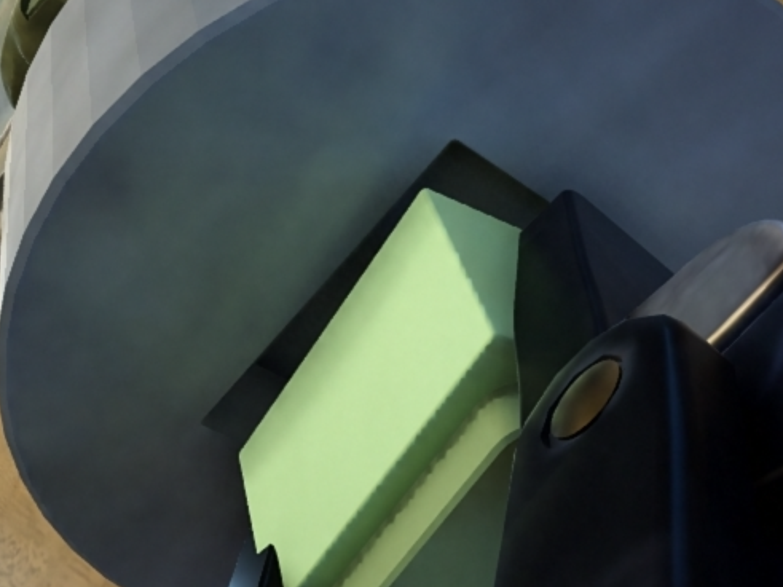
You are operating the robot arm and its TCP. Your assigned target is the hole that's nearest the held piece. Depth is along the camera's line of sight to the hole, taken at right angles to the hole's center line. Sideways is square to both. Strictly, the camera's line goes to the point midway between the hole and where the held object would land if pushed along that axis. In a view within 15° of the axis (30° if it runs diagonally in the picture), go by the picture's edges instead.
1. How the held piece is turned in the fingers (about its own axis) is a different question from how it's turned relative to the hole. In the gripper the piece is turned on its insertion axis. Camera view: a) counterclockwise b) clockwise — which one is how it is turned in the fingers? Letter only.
a
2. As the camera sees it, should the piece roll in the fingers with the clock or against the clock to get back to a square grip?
with the clock
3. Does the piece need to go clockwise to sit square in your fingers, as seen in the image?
Yes
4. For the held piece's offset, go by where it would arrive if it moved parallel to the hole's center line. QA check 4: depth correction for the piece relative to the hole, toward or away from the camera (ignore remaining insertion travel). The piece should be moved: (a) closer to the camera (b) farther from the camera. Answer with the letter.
b
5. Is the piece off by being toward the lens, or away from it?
Toward the lens, 3.2 mm.
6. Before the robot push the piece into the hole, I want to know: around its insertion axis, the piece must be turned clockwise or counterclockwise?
Clockwise
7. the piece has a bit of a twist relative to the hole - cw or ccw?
ccw
